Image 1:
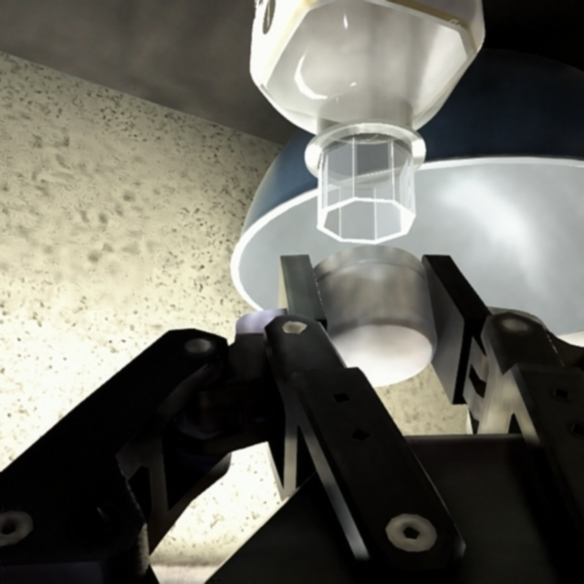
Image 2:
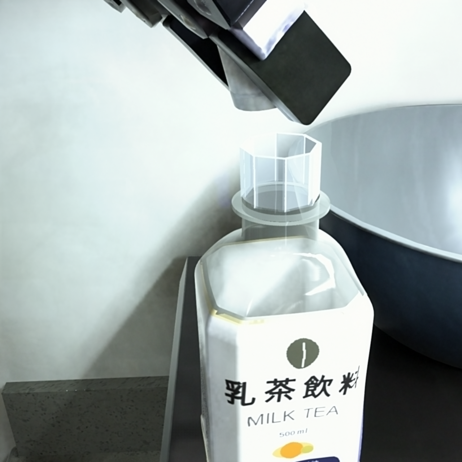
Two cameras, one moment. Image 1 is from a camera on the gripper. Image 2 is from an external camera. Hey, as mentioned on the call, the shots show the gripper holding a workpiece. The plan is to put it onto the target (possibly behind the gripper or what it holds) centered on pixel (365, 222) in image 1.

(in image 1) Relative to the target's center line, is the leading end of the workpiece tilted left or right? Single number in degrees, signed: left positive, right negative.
+6
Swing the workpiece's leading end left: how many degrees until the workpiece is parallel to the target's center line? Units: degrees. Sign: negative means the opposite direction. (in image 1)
-6
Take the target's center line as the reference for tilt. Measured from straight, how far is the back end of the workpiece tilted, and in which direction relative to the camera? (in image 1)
16°, toward the camera
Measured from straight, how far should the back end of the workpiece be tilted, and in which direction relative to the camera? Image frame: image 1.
16°, away from the camera
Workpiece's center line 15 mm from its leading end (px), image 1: [371, 333]
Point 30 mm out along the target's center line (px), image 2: [282, 48]
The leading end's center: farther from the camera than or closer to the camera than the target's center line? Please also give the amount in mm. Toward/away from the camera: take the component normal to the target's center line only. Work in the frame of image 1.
0.1 mm farther
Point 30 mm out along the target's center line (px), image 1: [366, 329]
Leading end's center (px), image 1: [364, 285]
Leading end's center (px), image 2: [282, 88]
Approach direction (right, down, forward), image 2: [0.03, 0.88, 0.47]
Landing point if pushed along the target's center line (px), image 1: [363, 222]
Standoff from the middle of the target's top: 18.2 mm
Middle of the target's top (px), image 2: [280, 144]
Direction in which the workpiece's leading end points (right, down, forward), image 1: [-0.05, -0.78, 0.62]
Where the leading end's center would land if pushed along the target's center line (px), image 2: [281, 144]
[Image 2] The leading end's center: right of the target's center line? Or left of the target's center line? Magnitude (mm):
0.3 mm right
